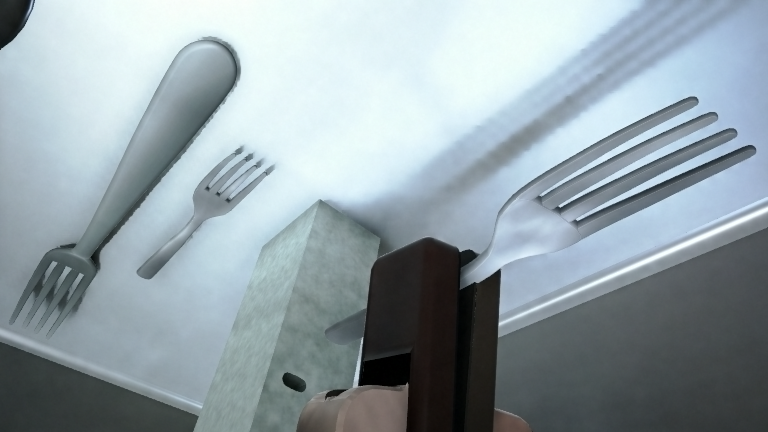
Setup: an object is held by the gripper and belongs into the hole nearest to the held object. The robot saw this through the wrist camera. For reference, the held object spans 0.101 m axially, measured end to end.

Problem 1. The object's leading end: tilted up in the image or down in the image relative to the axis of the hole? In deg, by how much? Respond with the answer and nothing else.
up, 1°
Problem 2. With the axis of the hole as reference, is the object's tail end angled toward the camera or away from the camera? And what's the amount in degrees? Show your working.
If it were straight, the object would be seen about 41° from end-on
It's seen about 31° from end-on
Its tail end leans 41 - 31 = 10° toward the camera, so its leading end points away from the camera
=> toward, 10°
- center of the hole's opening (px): (294, 382)
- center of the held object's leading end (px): (333, 338)
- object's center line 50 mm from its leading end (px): (458, 274)
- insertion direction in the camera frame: [-0.64, 0.45, 0.62]
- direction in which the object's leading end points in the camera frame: [-0.53, 0.40, 0.74]
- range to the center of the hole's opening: 16.1 cm
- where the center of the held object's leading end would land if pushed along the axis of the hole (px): (286, 363)
